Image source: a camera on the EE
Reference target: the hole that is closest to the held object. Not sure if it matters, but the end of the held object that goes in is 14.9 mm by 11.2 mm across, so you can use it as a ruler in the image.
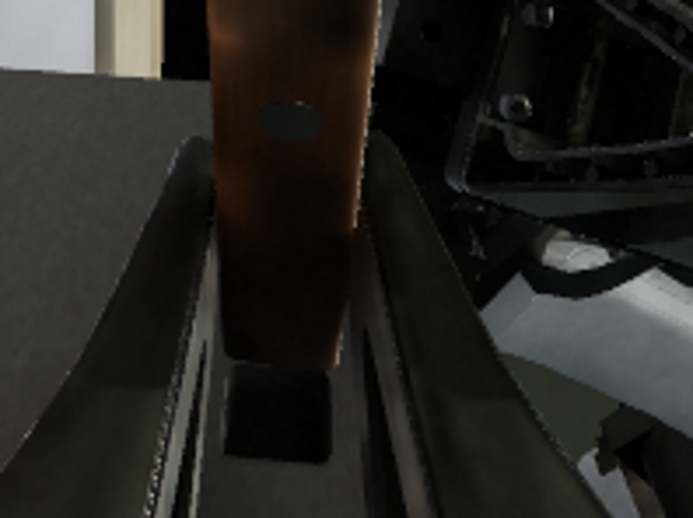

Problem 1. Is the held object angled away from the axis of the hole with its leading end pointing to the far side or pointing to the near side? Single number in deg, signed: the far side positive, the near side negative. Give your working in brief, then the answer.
If it were straight, the held object would be seen about 31° from end-on
It's seen about 19° from end-on
Its tail end leans 31 - 19 = 12° to the near side, so its leading end points to the far side
Final answer: 12
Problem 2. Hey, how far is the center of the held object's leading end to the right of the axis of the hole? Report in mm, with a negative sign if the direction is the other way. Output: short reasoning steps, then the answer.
Leading end at (282, 325), hole at (276, 411)
Gap along the axis ≈ 18.9 mm
Pushed straight in, it lands at (278, 406)
Its miss has a component of 0.9 px right
Scale that way ≈ 6.98 px/mm
Offset = 0.9 / 6.98 = 0.1 mm
Final answer: 0.1
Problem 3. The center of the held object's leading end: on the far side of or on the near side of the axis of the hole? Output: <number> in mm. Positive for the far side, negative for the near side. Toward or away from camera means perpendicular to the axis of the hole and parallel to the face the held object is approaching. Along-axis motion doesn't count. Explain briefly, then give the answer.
Leading end at (282, 325), hole at (276, 411)
Gap along the axis ≈ 18.9 mm
Pushed straight in, it lands at (278, 406)
Its miss has a component of 5.7 px to the far side
Scale that way ≈ 7.78 px/mm
Offset = 5.7 / 7.78 = 0.7 mm
Final answer: 0.7
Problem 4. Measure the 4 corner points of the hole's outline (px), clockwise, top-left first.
(227, 362), (331, 371), (331, 465), (217, 455)
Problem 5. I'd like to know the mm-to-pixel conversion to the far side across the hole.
7.8
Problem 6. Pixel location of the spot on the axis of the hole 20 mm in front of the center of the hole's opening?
(281, 326)
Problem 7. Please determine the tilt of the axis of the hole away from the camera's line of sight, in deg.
27
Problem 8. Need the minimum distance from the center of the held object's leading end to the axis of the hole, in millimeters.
0.7
